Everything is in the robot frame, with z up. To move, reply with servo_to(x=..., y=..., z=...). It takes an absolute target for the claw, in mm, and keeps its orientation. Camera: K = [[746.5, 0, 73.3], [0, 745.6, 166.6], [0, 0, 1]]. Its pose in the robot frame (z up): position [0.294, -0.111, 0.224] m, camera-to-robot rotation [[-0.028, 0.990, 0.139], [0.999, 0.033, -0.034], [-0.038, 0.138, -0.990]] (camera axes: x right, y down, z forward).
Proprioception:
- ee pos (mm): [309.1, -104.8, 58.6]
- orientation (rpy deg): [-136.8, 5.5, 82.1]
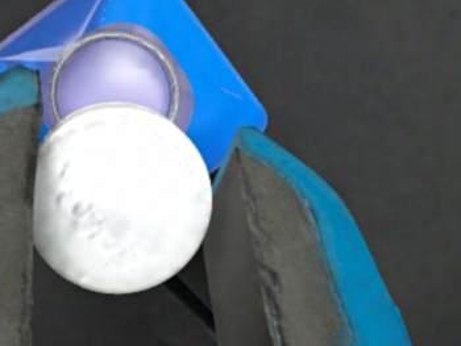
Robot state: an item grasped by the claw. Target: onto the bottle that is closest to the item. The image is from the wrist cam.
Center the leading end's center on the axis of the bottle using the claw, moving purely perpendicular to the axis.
servo_to(x=288.3, y=-105.1, z=58.6)
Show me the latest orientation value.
[-136.8, 5.5, 82.1]
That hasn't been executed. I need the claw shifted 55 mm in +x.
servo_to(x=364.1, y=-104.8, z=58.6)
